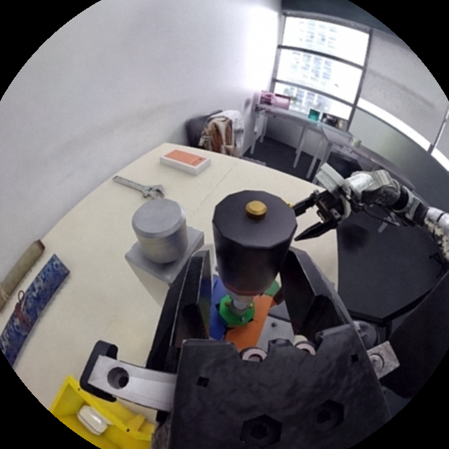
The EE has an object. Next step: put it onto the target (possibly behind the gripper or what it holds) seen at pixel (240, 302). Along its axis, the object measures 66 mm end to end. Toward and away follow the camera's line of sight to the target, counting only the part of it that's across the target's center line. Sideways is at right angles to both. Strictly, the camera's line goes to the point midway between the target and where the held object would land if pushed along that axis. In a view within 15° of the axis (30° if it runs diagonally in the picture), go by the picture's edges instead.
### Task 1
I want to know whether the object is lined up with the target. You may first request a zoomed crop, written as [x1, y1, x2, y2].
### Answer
[190, 250, 290, 350]
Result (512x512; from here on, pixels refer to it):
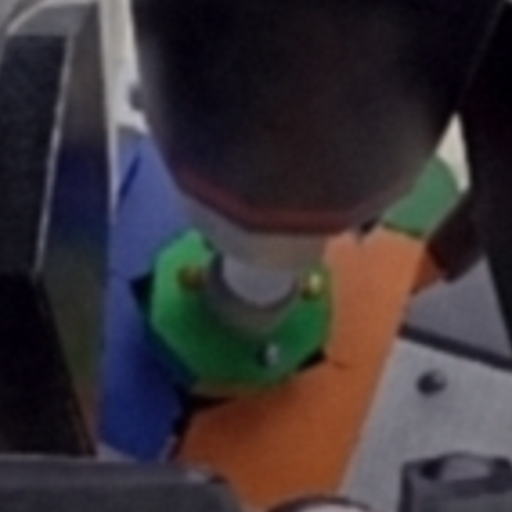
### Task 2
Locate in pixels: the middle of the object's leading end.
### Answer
[285, 165]
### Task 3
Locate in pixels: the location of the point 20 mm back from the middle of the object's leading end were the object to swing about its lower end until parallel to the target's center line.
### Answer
[319, 93]
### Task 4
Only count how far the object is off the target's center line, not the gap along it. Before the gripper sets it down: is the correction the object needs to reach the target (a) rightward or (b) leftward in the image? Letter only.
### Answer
a
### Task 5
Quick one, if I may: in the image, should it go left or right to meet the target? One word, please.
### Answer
right
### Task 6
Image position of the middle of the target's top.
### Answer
[259, 268]
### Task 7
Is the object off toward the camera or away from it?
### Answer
away
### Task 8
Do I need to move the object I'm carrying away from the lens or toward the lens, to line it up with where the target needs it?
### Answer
I need to move it toward the lens.
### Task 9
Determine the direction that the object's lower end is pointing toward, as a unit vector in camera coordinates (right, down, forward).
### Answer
[0.03, 0.70, 0.72]
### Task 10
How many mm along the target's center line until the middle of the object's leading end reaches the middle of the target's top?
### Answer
23.4 mm
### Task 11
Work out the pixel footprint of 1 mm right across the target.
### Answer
6.6
